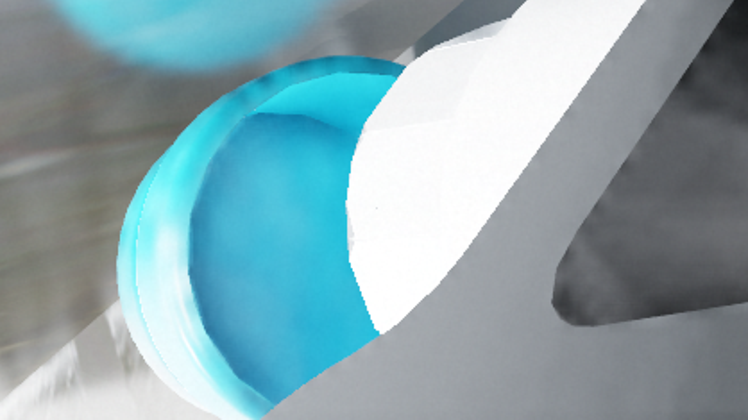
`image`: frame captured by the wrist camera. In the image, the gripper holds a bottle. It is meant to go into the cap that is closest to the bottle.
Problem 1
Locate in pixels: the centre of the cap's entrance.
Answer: (361, 245)

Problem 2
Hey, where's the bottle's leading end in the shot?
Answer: (523, 211)

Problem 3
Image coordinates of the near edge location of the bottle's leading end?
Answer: (343, 246)

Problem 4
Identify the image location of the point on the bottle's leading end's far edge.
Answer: (684, 179)

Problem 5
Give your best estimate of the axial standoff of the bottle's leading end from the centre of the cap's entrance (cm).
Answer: 3.5 cm

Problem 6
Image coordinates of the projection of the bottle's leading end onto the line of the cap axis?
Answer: (521, 214)

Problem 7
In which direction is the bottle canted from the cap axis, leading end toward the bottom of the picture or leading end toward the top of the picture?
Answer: Up

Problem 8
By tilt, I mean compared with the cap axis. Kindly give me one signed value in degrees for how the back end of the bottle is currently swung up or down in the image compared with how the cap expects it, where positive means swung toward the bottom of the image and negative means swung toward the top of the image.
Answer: +3°

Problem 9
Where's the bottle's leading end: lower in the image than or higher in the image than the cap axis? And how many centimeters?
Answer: 0.0 cm
